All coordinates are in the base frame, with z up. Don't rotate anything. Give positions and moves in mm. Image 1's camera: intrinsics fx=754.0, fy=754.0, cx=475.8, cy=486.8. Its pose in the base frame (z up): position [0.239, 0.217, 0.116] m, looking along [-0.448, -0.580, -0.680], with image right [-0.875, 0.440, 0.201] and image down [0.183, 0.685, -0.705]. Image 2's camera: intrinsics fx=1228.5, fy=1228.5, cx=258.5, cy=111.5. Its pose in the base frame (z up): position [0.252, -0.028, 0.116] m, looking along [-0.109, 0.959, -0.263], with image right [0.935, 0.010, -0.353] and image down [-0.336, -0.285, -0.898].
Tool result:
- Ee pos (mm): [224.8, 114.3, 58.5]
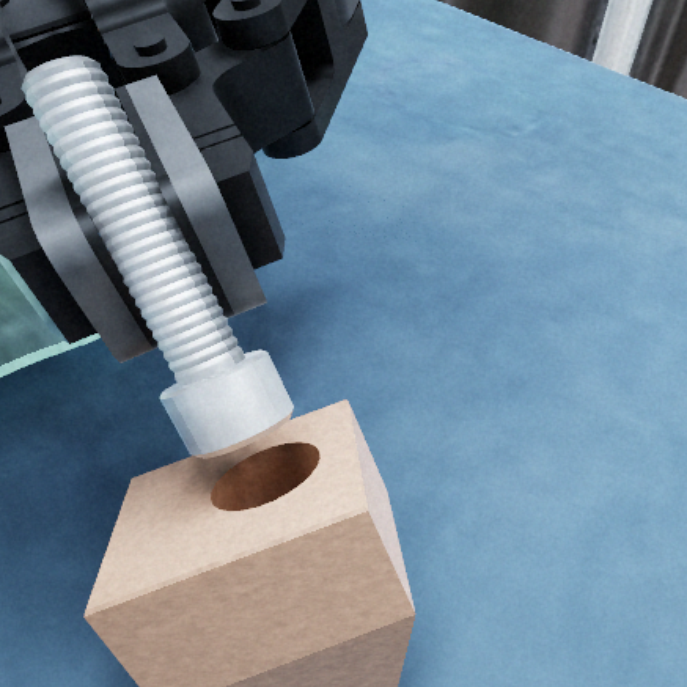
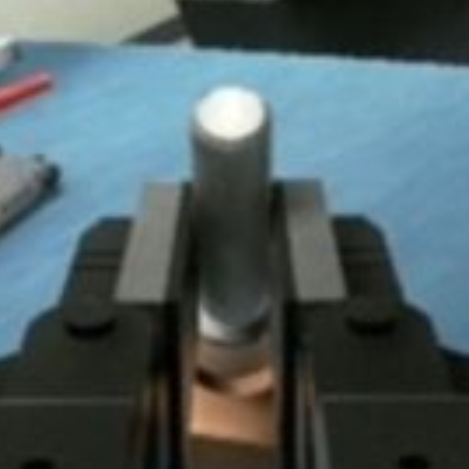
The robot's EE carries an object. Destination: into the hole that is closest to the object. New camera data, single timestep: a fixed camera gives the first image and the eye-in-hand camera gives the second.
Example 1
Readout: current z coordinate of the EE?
58.5 mm
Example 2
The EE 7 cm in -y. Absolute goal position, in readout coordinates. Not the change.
[224.8, 44.3, 58.5]
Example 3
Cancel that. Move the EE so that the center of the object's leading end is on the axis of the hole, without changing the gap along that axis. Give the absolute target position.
[225.0, 116.1, 59.1]
